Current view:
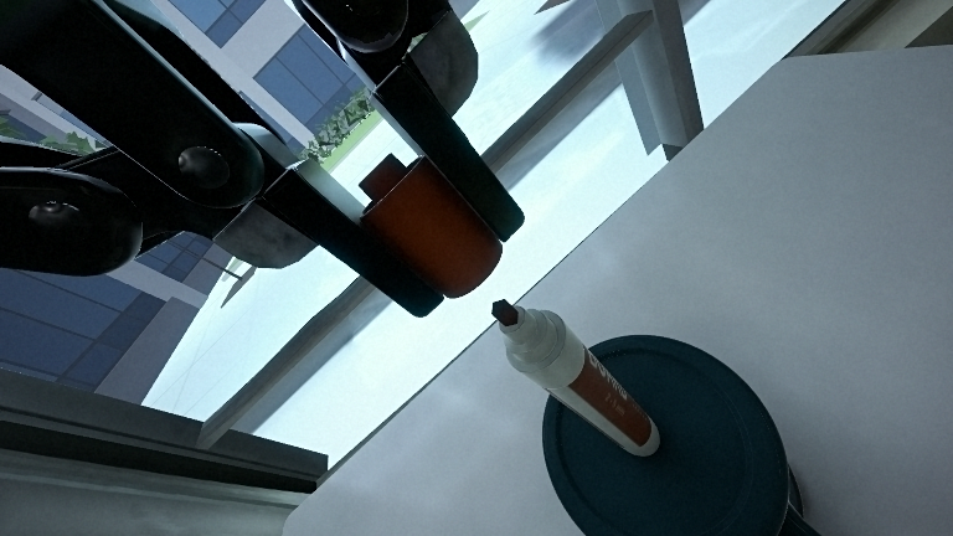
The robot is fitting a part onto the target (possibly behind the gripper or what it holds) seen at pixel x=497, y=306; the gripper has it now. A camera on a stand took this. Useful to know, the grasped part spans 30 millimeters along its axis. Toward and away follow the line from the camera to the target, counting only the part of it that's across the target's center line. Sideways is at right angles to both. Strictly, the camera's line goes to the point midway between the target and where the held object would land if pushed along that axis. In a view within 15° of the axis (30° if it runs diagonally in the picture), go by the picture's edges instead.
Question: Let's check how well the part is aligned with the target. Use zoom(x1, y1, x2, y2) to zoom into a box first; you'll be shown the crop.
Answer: zoom(330, 190, 530, 390)
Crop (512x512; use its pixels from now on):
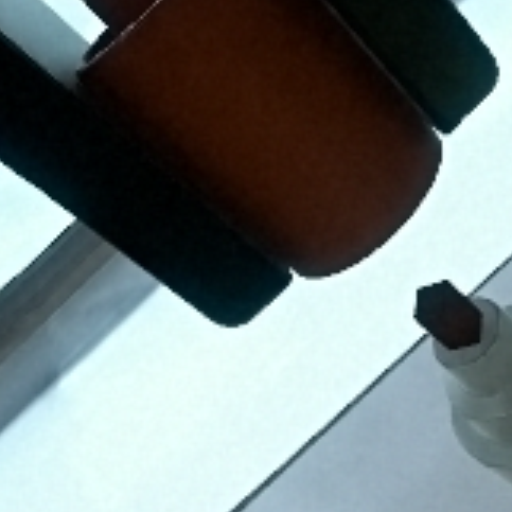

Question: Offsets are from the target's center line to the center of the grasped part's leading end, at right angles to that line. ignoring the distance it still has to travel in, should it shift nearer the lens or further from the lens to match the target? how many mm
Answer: nearer the lens, 7.4 mm

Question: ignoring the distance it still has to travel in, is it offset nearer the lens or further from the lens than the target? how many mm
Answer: further from the lens, 7.4 mm

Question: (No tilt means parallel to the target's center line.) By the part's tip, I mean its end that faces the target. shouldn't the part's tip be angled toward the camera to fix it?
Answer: no

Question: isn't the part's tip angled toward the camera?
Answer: yes
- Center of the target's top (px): (430, 298)
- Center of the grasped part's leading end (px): (365, 202)
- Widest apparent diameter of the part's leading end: 200 px
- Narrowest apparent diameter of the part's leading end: 82 px
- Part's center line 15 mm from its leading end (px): (251, 86)
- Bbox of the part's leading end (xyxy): [292, 130, 445, 281]
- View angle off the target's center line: 47°
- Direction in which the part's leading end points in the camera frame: [0.63, 0.65, 0.42]
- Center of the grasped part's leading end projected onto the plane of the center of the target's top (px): (409, 244)
